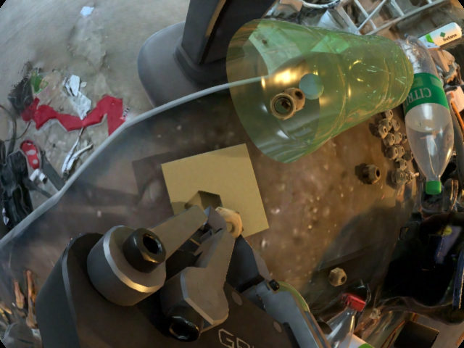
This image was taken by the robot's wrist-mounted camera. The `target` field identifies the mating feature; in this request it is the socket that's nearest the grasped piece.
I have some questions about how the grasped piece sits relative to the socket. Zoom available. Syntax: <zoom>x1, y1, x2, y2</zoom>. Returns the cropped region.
<zoom>160, 170, 270, 280</zoom>
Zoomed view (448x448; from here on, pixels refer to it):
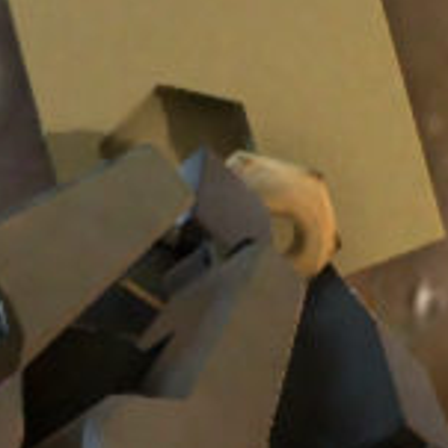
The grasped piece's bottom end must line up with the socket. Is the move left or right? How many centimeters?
Left, 1.3 cm
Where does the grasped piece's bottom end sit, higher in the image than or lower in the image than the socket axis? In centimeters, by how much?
Lower, 1.0 cm
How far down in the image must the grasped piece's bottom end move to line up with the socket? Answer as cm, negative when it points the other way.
-1.0
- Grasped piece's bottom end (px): [257, 220]
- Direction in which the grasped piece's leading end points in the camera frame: [-0.22, 0.04, 0.97]
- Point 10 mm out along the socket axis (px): [189, 170]
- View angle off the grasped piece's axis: 16 deg
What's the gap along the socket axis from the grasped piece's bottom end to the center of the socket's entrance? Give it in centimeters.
Can't tell exactly when looking along the axis: probably 0 to 1.5 cm. A side view would help.
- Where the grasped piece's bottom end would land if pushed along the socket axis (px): [247, 213]
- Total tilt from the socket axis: 3 deg
